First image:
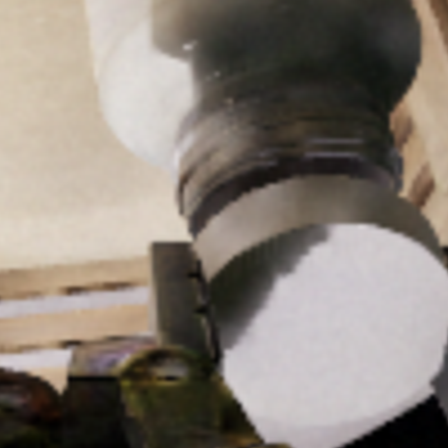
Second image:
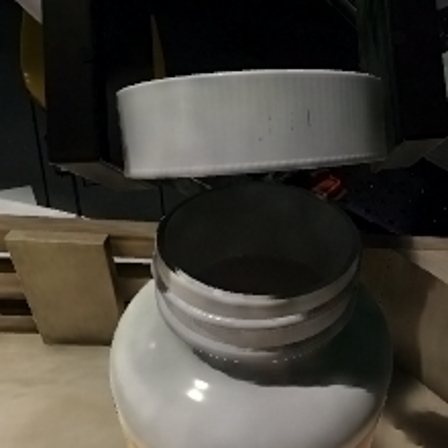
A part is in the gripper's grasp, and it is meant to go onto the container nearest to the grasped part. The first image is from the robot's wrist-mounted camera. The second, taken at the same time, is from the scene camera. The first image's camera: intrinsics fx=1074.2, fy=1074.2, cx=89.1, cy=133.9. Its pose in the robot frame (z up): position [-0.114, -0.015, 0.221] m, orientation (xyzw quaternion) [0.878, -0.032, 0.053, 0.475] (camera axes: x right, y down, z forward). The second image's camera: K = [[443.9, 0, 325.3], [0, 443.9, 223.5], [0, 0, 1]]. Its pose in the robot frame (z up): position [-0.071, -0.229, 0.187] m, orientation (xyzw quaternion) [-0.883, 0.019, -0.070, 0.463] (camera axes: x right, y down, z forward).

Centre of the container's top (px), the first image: (293, 209)
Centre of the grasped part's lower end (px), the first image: (311, 281)
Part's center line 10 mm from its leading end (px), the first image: (322, 325)
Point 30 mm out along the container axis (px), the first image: (340, 389)
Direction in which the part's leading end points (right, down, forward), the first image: [0.01, -0.53, 0.85]
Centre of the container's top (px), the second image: (260, 229)
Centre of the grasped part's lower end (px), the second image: (262, 165)
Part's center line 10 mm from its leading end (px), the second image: (256, 100)
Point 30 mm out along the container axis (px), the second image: (265, 50)
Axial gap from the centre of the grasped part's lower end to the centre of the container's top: 13 mm
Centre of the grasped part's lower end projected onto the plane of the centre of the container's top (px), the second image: (260, 230)
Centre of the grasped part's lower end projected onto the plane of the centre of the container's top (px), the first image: (293, 210)
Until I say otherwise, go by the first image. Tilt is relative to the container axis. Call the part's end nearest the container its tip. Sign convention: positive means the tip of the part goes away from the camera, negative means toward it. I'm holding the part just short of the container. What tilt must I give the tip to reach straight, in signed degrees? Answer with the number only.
-26
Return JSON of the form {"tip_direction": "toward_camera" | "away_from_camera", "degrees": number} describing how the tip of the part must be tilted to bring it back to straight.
{"tip_direction": "toward_camera", "degrees": 26}
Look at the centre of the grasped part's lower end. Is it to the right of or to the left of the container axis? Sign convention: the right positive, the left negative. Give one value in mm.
0
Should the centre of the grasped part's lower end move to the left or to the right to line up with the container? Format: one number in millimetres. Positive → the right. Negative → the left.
0
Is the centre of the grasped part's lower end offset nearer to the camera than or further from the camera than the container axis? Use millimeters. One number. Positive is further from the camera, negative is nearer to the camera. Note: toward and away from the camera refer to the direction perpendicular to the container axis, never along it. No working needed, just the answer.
0
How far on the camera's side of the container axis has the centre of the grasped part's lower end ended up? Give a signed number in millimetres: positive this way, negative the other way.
0
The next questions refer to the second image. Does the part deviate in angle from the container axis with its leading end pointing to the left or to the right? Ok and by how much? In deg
7 degrees right
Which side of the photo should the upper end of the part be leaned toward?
The right.
